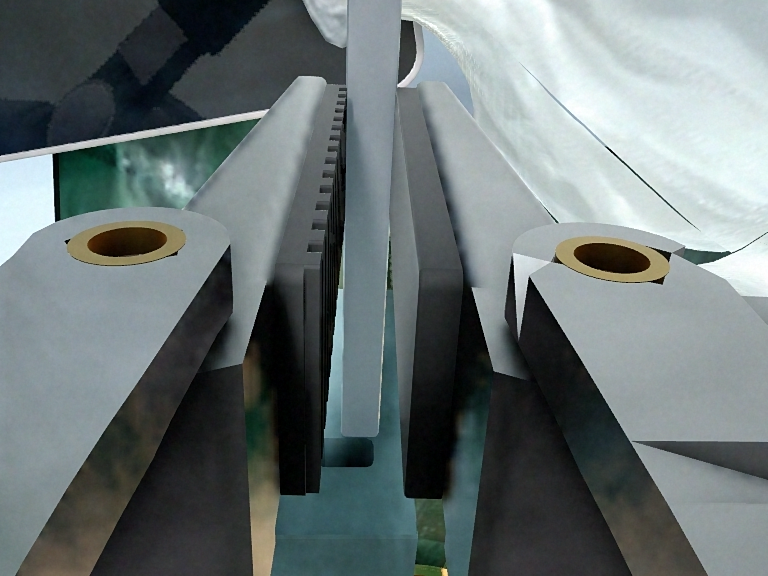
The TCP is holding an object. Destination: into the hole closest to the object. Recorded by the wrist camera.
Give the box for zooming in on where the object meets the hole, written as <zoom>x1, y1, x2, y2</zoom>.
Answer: <zoom>240, 290, 480, 530</zoom>
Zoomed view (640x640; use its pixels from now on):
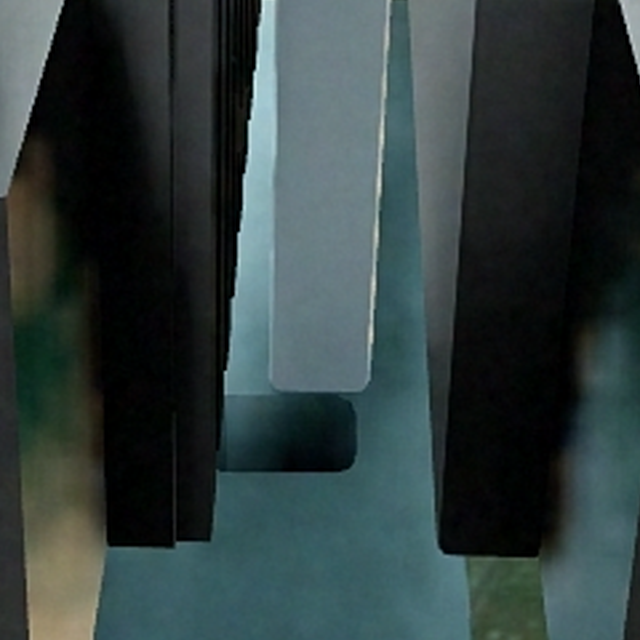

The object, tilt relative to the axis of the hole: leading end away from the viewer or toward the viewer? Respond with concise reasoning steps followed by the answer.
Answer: If it were straight, the object would be seen about 43° from end-on
It's seen about 45° from end-on
Its rear end leans 45 - 43 = 2° away from the viewer, so its leading end points toward the viewer
=> toward

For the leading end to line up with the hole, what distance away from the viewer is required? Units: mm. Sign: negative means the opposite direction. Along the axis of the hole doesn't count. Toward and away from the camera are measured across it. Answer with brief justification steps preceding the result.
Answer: Leading end at (319, 378), hole at (281, 433)
Gap along the axis ≈ 3.6 mm
Pushed straight in, it lands at (317, 413)
Its miss has a component of 20.8 px away from the viewer
Scale that way ≈ 10.45 px/mm
Offset = 20.8 / 10.45 = 2.0 mm
=> -2.0

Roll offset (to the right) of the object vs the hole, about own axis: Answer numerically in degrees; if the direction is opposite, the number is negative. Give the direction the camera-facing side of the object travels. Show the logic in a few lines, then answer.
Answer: Across its leading end, its midline runs from (269, 377) to (369, 379)
Matched to the hole, that would run from (269, 378) to (369, 378)
So it's rolled about 1° to the left
=> -1
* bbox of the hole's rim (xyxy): [203, 394, 358, 472]
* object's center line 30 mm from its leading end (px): (330, 37)
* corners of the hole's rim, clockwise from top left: (207, 394), (355, 395), (358, 472), (203, 472)
